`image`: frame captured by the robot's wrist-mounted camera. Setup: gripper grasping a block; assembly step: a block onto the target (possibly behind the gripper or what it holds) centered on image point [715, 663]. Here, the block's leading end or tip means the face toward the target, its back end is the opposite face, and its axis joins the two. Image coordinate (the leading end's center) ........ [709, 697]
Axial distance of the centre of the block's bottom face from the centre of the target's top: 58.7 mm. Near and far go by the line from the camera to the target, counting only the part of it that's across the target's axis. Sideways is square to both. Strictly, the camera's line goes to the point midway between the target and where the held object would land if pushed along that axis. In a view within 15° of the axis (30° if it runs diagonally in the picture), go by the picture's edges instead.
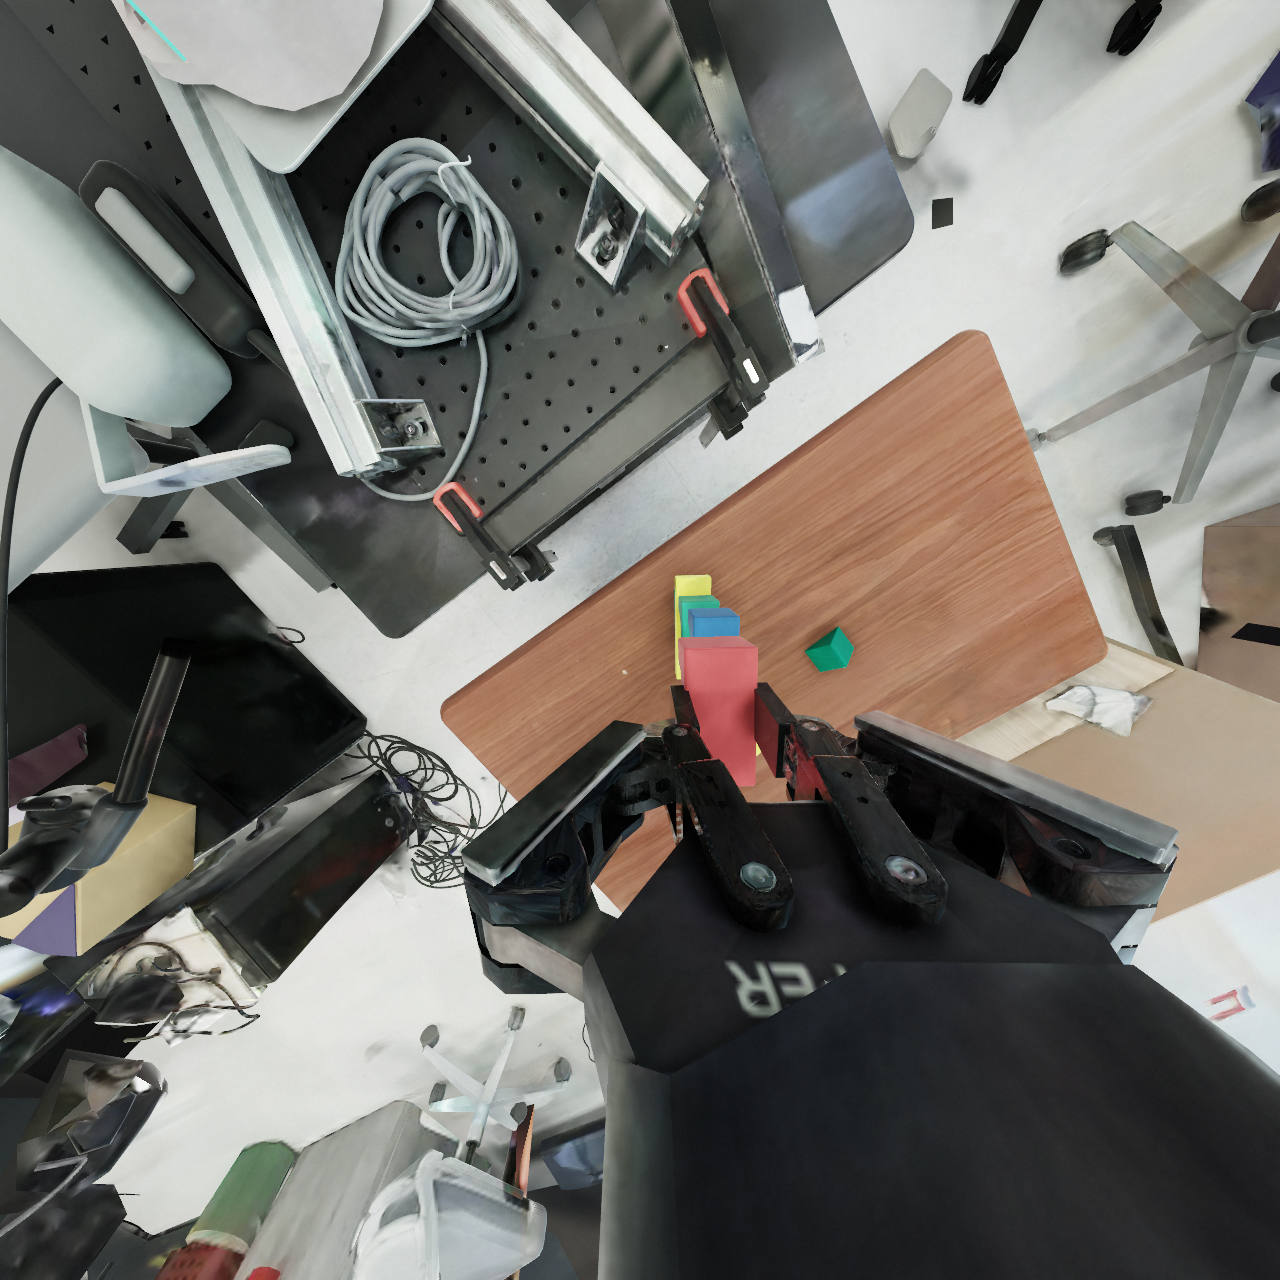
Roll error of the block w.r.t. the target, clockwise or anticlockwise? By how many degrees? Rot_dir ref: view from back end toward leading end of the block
0.3° anticlockwise
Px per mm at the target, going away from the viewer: 1.5
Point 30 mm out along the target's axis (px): [726, 681]
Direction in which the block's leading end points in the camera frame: [0.01, -0.16, 0.99]
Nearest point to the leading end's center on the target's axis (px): [738, 704]
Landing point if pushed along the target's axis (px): [692, 658]

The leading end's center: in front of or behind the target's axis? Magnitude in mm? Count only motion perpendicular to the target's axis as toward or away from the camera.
9.8 mm in front

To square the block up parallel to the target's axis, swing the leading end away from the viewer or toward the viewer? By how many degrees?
6.1° toward

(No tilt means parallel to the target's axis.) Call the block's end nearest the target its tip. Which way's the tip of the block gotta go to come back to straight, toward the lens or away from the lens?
Toward
